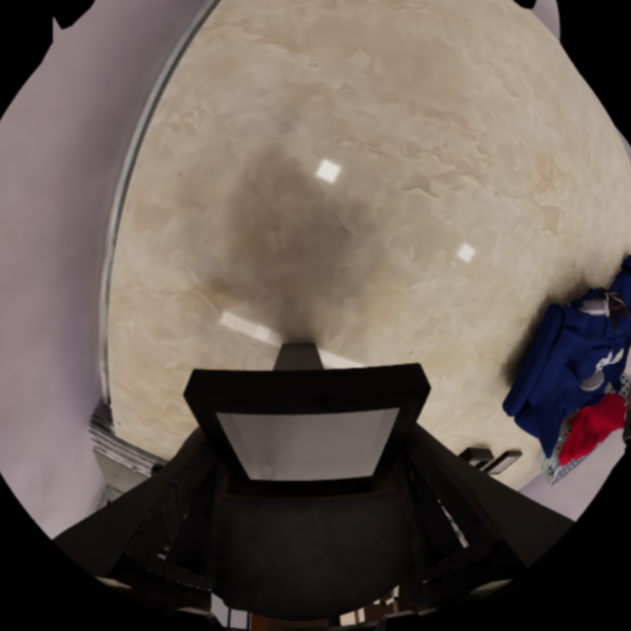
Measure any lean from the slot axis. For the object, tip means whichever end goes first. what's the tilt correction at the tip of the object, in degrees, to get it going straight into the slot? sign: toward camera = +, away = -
+5°
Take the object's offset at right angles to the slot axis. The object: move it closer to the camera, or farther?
Closer
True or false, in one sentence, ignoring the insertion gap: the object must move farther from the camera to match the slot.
False, it must not move farther from the camera.
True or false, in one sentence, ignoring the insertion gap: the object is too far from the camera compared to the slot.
True, it is too far from the camera.
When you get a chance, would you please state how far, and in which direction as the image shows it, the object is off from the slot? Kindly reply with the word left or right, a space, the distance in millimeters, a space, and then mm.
right 6.7 mm
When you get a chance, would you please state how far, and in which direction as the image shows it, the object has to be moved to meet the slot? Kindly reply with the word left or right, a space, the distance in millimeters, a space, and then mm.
left 6.7 mm
